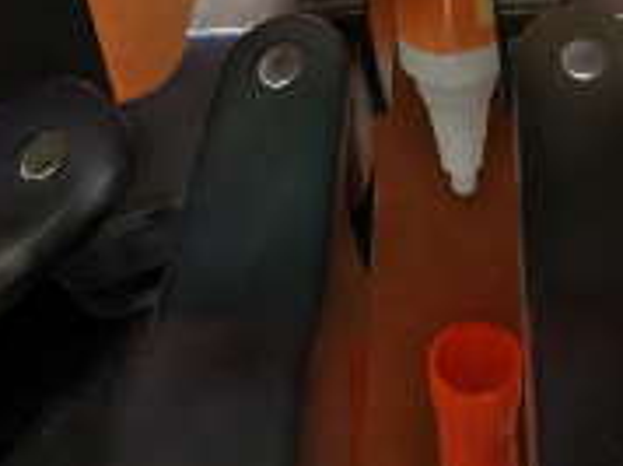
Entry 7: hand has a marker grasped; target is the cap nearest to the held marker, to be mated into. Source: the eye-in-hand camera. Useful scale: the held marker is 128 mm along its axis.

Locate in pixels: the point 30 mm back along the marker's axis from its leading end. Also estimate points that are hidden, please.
(452, 14)
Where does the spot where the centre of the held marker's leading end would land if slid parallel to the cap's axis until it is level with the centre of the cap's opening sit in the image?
(470, 366)
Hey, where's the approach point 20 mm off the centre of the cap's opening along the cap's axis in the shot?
(471, 239)
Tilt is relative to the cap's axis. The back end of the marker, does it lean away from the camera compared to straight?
No
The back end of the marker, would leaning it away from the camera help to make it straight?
Yes
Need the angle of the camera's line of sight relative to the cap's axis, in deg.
46°
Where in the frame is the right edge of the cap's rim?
(515, 355)
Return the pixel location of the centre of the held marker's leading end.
(464, 188)
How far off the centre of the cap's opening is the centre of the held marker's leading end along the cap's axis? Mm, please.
30 mm
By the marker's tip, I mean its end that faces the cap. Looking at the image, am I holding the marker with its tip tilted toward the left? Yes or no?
No
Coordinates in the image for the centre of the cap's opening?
(475, 357)
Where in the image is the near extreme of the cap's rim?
(476, 395)
